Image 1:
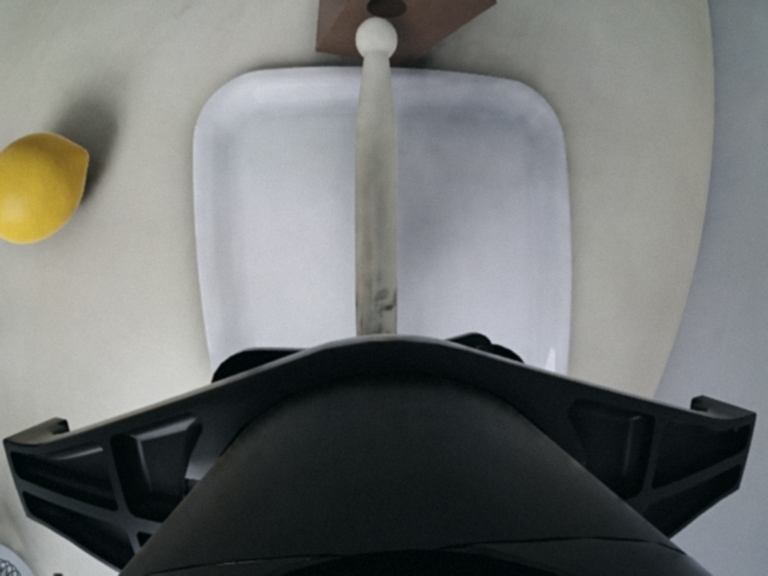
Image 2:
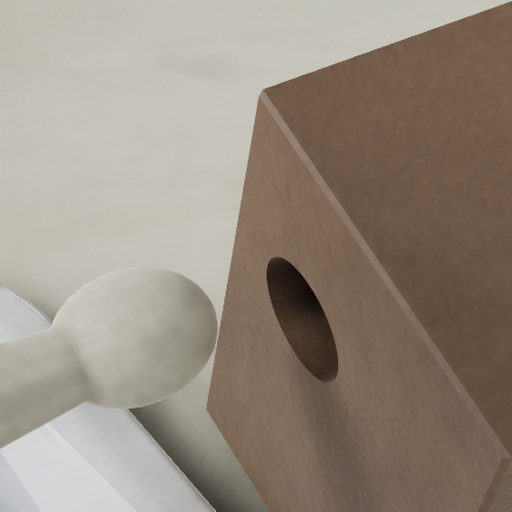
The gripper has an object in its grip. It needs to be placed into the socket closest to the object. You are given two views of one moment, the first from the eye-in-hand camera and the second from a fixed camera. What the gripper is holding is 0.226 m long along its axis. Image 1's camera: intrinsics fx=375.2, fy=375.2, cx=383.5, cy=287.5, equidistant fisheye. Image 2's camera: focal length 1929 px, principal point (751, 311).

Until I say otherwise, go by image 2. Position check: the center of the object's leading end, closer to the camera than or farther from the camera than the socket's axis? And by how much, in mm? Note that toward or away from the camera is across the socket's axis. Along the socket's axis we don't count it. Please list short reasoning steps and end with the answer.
Image 2: leading end at (210, 305), socket at (301, 320)
Image 1: leading end at (376, 19), socket at (386, 7)
Let g be the gap along the axis, d the offset away from image 2's camera, and s the offset downward in image 2
s ≈ -5.6 mm
In image 2 it looks 8.5 mm out along the axis: 0.94 g + 0.34 d = 8.5
In image 1 it looks -3.7 mm across the axis (right is positive): -0.77 d + 0.63 s = -3.7
Solving: g = 9.0 mm, d = 0.2 mm
Answer: Farther, 0.2 mm

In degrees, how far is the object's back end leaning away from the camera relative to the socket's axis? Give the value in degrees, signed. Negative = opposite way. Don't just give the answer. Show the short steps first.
Leading end at (210, 305)
10 mm back along its center line: (128, 339)
If it were straight, that would be at (128, 339)
The difference has a component of 0.2 px closer to the camera
At about 2.47 px/mm, that's 0.2 / 2.47 = 0.1 mm
Its back end leans asin(0.1 / 10) = 1° that way, so its leading end points farther from the camera
Answer: -1
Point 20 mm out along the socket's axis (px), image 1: (386, 48)
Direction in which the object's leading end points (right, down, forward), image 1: [0.00, -0.99, -0.12]
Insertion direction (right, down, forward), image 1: [0.01, -0.99, -0.12]
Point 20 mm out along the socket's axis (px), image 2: (141, 389)
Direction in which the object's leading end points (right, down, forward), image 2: [0.76, -0.38, 0.53]
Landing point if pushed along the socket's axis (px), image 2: (281, 275)
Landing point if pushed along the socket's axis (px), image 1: (376, 1)

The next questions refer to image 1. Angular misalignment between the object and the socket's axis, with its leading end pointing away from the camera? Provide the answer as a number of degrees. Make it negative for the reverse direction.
0
